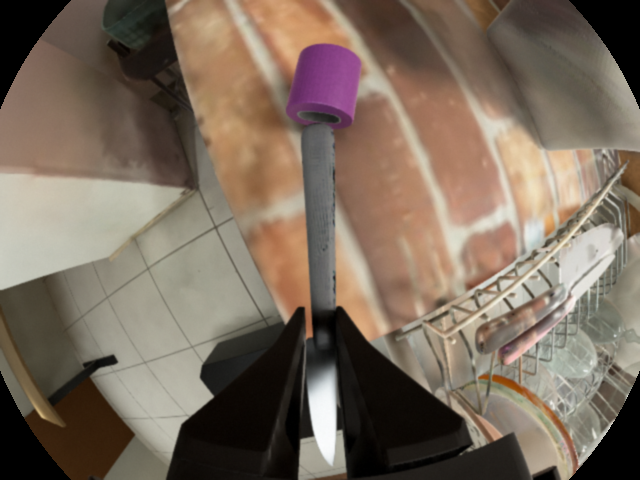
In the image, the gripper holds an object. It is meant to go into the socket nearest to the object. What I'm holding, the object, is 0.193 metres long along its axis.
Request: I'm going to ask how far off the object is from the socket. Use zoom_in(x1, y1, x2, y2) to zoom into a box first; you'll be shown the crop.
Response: zoom_in(250, 100, 410, 260)
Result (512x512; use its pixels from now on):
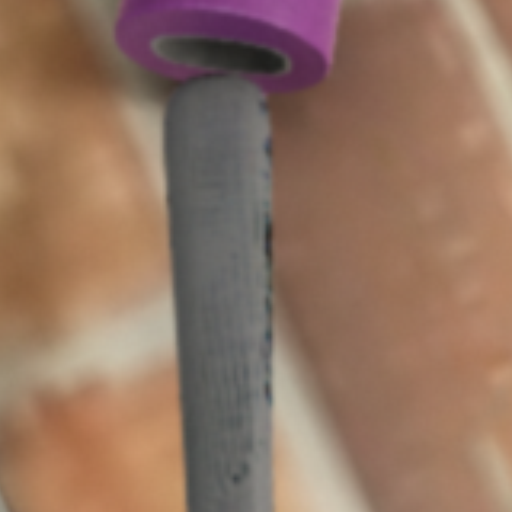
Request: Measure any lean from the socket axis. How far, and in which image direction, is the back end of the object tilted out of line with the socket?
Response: 11° to the right
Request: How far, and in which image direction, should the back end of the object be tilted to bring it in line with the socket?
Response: 11° to the left
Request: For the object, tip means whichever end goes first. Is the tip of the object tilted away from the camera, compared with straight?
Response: Yes
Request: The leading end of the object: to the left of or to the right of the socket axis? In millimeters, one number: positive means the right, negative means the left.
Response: -0.2
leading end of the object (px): (215, 79)
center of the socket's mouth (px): (220, 55)
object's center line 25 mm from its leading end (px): (220, 241)
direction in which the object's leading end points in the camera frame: [-0.03, -1.00, 0.00]
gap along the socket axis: 4.1 mm
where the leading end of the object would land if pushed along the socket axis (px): (220, 54)
